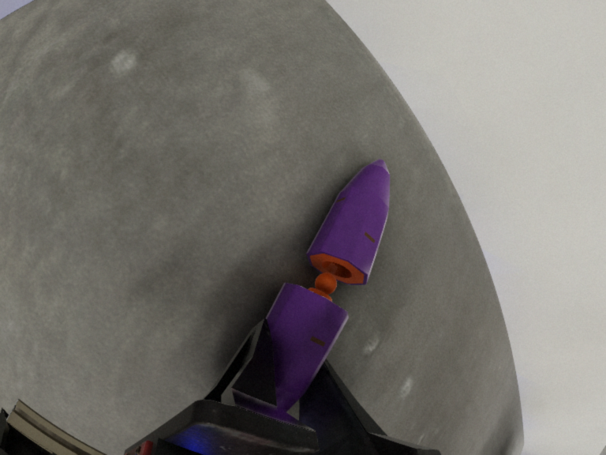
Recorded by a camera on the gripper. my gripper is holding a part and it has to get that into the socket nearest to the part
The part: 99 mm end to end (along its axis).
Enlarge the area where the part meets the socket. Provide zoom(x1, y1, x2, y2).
zoom(240, 220, 380, 360)
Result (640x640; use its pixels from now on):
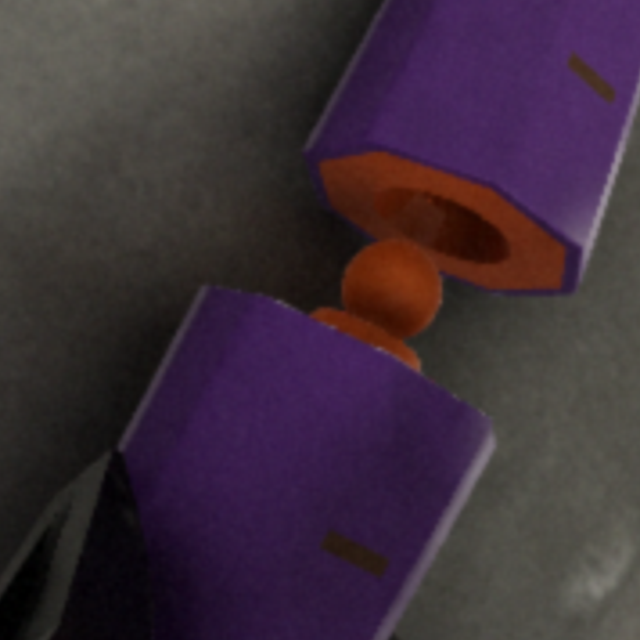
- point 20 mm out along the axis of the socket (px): (371, 380)
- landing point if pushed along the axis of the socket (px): (432, 205)
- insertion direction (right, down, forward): [0.43, -0.80, 0.42]
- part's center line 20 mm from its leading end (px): (330, 407)
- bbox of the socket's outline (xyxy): [376, 187, 508, 261]
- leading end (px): (413, 247)
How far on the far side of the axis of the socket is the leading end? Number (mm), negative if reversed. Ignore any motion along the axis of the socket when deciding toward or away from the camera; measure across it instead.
-4.9
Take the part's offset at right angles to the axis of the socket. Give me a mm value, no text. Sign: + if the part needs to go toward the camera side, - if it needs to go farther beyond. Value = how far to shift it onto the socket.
-4.9
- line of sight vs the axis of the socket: 70 deg
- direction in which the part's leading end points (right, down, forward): [0.47, -0.81, 0.36]
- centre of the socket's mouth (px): (442, 225)
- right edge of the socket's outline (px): (508, 254)
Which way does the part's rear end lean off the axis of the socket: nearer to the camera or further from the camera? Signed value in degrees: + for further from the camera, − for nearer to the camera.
4
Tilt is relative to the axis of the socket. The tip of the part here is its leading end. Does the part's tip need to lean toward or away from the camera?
It needs to lean away from the camera.
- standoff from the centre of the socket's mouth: 5.4 mm
